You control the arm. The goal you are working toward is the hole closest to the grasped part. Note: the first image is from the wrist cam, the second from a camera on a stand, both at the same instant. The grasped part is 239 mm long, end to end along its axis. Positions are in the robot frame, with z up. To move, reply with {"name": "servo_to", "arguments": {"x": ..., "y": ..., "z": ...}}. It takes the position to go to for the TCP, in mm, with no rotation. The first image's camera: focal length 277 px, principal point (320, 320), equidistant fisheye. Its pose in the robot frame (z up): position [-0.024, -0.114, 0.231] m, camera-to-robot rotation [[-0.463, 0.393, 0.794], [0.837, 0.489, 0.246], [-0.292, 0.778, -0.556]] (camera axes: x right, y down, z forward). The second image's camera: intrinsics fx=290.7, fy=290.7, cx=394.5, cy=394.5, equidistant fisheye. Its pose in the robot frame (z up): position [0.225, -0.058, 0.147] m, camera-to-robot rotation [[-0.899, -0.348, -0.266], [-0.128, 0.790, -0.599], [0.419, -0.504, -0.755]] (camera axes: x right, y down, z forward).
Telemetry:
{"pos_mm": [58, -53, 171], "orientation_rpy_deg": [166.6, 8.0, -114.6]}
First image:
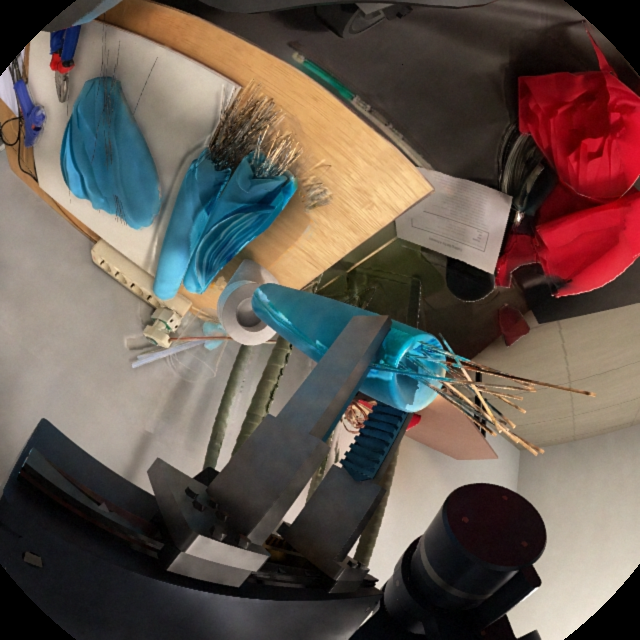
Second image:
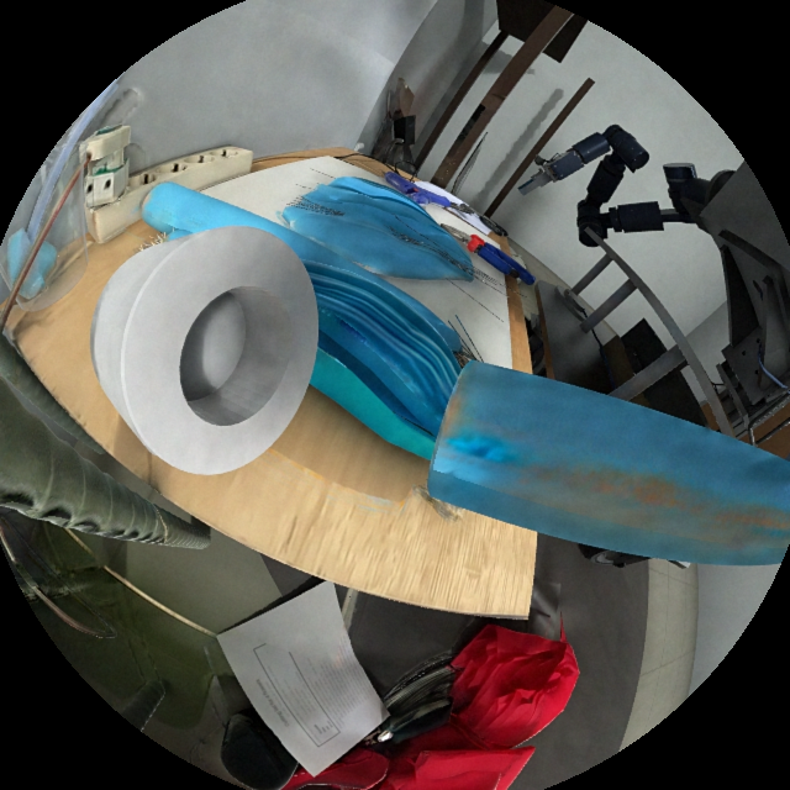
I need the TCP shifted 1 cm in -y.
{"name": "servo_to", "arguments": {"x": 58, "y": -63, "z": 171}}
